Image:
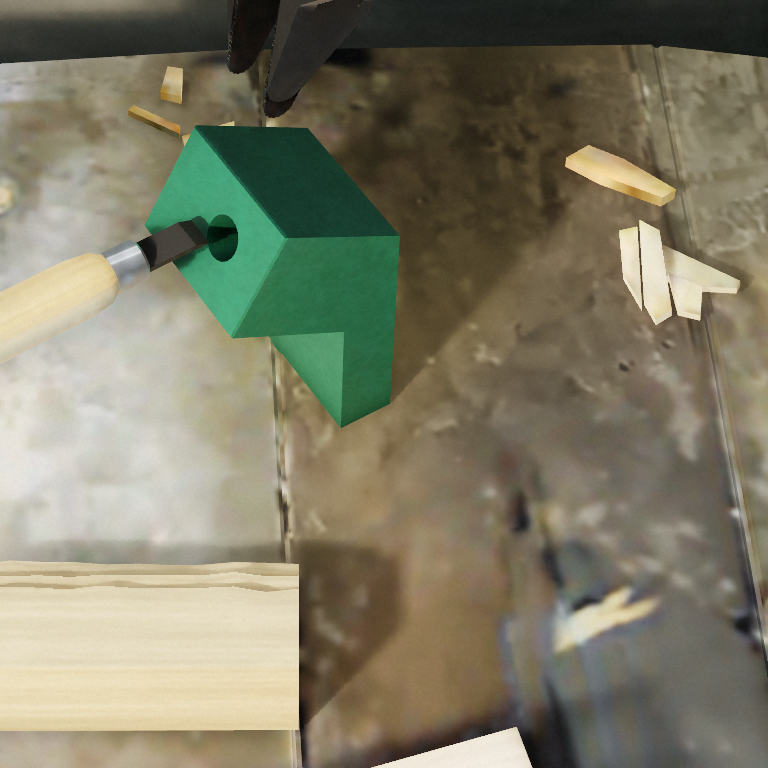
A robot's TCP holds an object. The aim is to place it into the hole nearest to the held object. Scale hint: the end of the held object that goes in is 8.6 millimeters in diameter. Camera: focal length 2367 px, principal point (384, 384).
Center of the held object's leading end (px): (200, 230)
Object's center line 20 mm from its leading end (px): (111, 274)
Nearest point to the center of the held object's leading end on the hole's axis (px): (207, 238)
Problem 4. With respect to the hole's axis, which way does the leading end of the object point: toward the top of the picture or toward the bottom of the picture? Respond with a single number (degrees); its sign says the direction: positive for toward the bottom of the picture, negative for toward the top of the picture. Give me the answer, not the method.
-24
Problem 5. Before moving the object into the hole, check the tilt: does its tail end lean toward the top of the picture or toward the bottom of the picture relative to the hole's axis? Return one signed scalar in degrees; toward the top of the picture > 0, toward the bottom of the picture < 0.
-24
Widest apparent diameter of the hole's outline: 47 px
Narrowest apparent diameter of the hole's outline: 31 px
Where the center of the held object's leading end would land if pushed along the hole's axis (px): (215, 230)
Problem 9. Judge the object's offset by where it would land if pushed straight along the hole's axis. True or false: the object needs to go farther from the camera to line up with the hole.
False
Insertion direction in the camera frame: [0.71, -0.06, 0.70]
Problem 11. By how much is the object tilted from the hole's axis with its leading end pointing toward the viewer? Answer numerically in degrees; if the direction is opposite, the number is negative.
21
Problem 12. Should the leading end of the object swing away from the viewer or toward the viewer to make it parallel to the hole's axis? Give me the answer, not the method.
Away
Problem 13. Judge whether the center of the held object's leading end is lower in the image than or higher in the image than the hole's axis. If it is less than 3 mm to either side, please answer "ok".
ok
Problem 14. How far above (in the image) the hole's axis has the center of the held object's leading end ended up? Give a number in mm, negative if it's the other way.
1.6
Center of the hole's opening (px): (222, 238)
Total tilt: 31 degrees
